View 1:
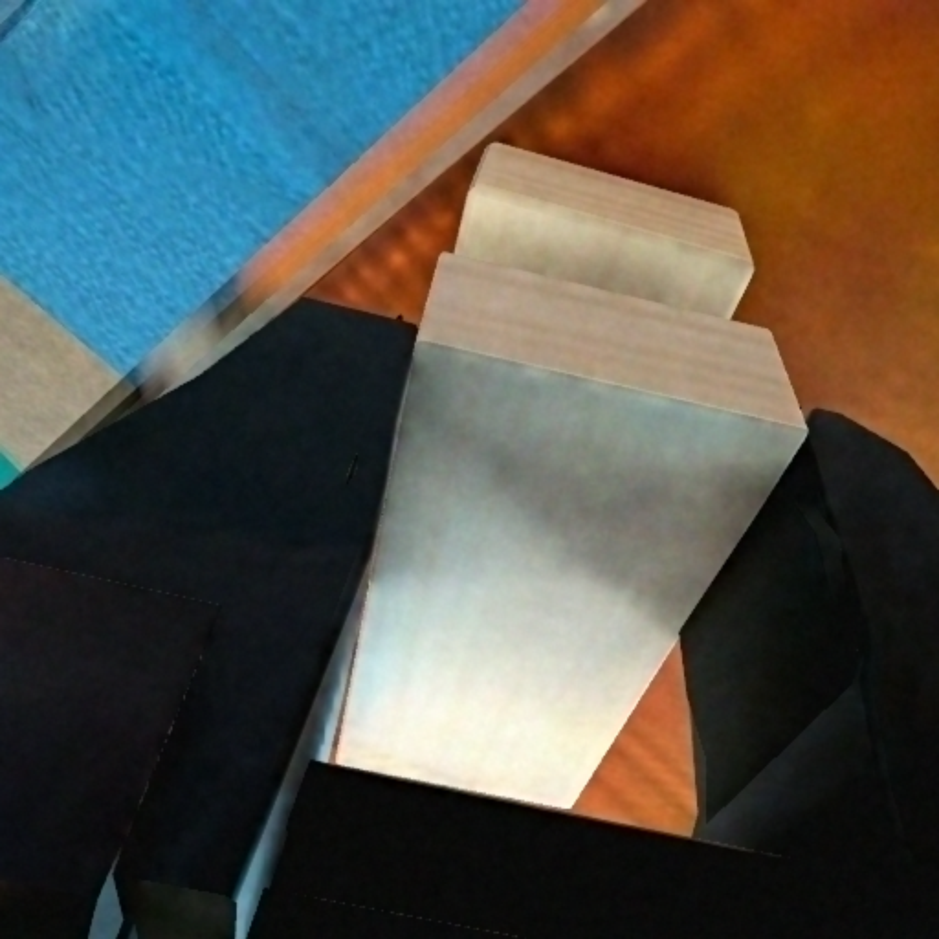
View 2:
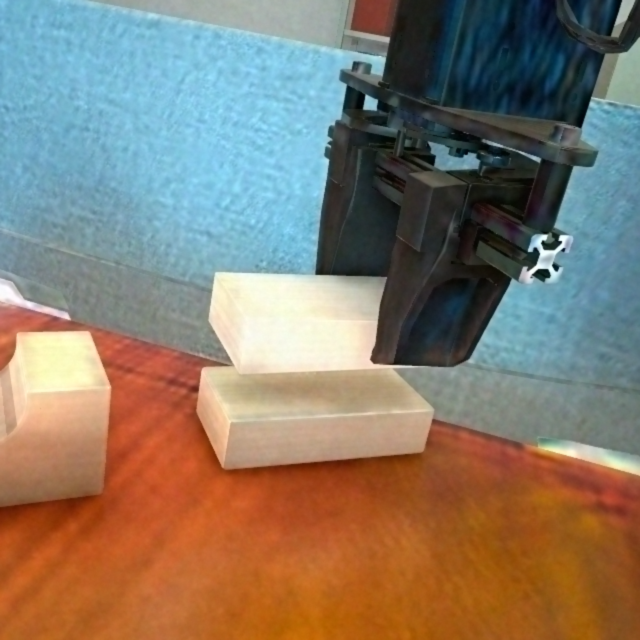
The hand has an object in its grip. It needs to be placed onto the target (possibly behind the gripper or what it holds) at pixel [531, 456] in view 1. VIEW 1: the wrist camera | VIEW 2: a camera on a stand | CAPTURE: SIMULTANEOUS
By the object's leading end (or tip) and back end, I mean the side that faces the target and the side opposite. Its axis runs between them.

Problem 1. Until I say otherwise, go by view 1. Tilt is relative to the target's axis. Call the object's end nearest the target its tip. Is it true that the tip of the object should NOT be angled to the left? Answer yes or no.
yes
